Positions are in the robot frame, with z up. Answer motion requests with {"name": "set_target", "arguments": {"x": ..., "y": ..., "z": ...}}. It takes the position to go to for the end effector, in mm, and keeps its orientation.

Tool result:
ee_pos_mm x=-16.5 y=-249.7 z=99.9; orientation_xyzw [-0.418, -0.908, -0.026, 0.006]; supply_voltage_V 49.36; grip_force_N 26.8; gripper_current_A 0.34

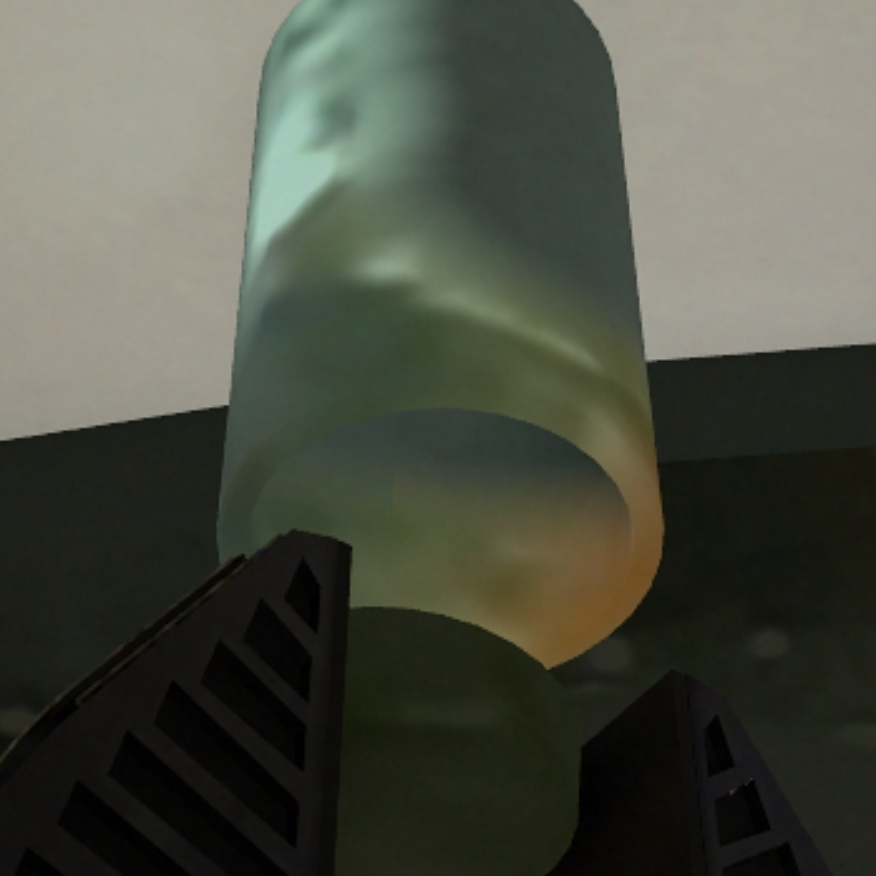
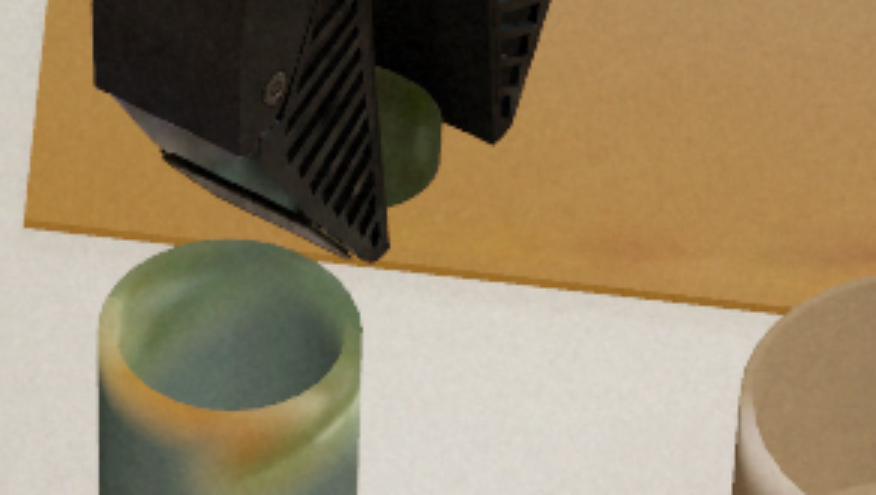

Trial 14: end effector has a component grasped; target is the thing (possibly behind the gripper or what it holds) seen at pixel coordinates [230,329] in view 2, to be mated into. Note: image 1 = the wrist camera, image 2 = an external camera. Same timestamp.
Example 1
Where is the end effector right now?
x=-16.5 y=-249.7 z=99.9
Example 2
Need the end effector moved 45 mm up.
{"name": "set_target", "arguments": {"x": -16.5, "y": -249.7, "z": 144.9}}
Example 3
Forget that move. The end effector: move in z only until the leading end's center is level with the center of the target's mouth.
{"name": "set_target", "arguments": {"x": -16.5, "y": -249.7, "z": 67.7}}
